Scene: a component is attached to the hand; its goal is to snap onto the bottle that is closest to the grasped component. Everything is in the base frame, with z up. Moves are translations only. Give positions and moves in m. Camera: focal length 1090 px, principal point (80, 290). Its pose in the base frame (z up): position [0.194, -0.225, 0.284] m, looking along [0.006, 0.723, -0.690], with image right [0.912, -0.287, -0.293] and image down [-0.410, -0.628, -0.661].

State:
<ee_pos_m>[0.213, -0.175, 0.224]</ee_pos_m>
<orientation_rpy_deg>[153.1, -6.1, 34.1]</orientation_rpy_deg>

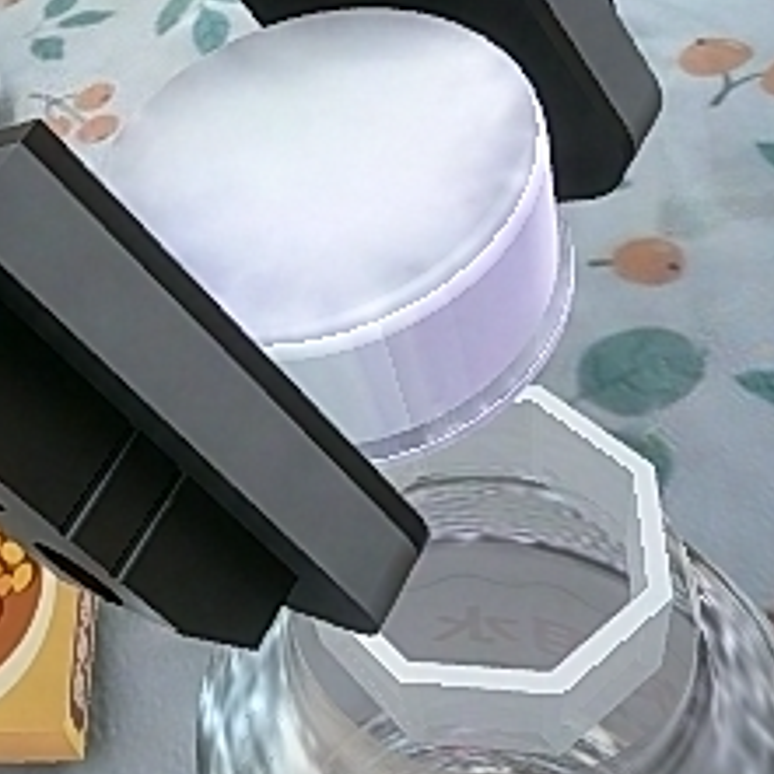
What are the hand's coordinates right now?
[0.213, -0.175, 0.224]
